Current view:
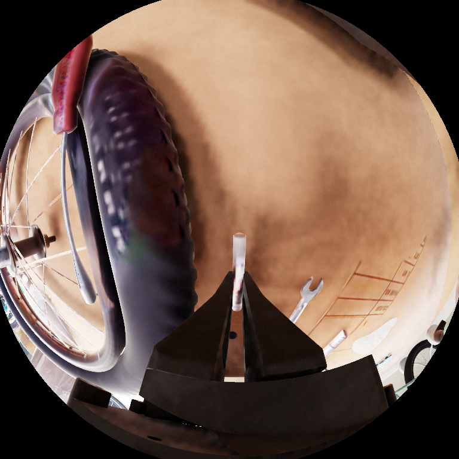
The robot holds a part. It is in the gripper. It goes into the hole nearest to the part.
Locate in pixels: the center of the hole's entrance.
[232, 335]
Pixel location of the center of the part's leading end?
[236, 308]
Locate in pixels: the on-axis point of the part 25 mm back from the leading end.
[237, 286]
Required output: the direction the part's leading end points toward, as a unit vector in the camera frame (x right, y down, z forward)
[0.00, 0.91, 0.42]
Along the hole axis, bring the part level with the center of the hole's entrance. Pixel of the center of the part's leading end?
[235, 327]
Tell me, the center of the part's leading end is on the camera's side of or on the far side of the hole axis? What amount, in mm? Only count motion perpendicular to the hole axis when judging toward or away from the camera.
9 mm to the far side
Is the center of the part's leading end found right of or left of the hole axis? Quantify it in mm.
2 mm right
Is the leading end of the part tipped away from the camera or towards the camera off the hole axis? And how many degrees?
5.8° away
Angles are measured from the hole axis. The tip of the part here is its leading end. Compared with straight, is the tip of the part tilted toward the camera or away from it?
The tip is tilted 5.8° away from the camera.
